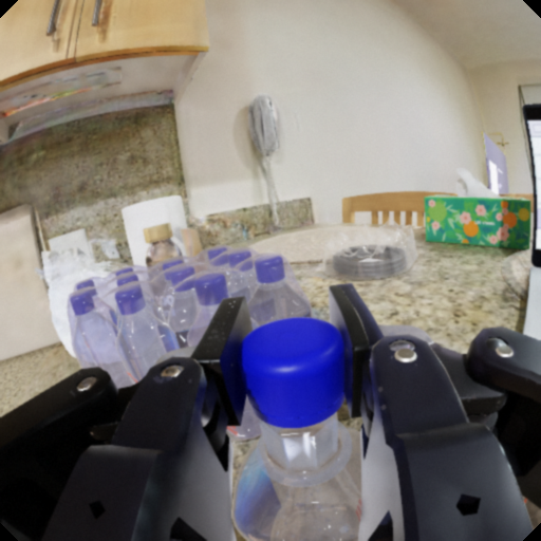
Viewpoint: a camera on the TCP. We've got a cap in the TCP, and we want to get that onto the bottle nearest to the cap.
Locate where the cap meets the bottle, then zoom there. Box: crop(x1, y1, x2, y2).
crop(240, 310, 410, 480)
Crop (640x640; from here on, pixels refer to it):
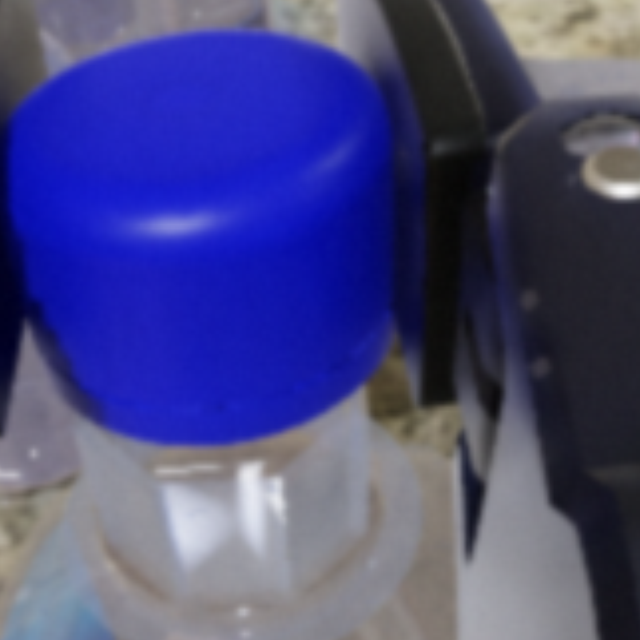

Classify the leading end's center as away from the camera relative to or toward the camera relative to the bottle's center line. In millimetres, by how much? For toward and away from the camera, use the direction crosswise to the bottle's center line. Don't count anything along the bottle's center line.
4.9 mm away

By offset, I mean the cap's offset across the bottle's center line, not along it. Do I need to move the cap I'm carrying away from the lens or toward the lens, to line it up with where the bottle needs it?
I need to move it toward the lens.

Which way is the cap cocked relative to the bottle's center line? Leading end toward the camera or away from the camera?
toward

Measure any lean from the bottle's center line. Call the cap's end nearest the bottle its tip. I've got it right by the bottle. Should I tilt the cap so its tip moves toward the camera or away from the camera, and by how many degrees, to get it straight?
Tip away from the camera, 3°
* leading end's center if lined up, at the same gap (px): [216, 359]
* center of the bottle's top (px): [219, 382]

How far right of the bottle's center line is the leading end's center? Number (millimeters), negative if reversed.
0.5

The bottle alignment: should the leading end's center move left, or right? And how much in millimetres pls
0.5 mm left
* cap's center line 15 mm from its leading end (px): [193, 164]
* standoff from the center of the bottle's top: 2.8 mm

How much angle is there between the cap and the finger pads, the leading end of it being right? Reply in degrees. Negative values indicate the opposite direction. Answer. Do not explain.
2
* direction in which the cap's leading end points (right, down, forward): [0.16, 0.96, 0.22]
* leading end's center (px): [217, 315]
